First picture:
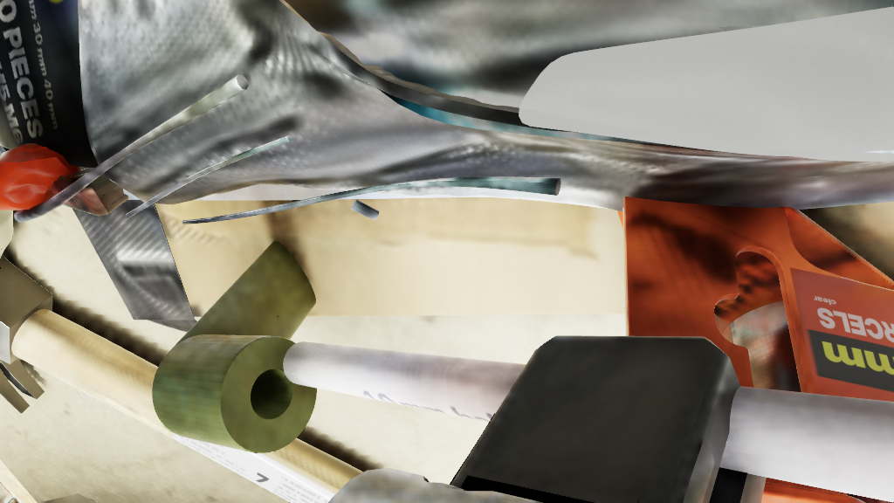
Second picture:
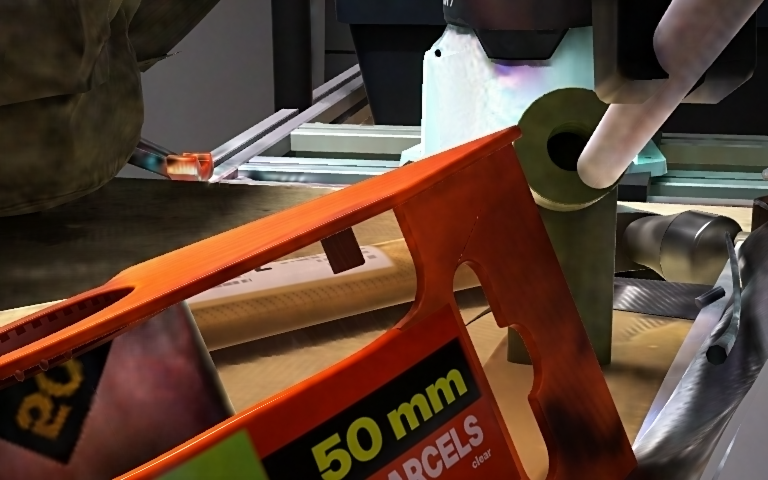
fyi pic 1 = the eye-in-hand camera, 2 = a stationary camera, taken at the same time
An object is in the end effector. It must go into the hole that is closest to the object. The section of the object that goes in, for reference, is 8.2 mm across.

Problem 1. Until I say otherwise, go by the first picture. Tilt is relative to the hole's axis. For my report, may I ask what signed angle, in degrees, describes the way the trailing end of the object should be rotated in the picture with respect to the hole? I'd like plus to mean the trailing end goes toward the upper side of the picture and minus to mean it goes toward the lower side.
+3°

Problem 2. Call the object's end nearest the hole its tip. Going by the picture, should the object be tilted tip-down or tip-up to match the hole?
tip-down

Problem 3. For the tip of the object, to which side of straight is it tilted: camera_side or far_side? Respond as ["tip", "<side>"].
["tip", "far_side"]

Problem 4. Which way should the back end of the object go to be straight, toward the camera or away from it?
Away from the camera, by 6°.

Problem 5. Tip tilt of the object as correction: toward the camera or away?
As correction, the tip should be tilted 6° toward the camera.

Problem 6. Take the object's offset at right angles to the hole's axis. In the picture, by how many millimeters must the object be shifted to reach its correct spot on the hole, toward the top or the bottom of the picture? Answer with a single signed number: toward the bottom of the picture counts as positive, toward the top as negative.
+6.5 mm

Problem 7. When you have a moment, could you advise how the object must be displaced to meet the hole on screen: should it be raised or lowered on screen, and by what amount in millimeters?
Lowered, 6.5 mm
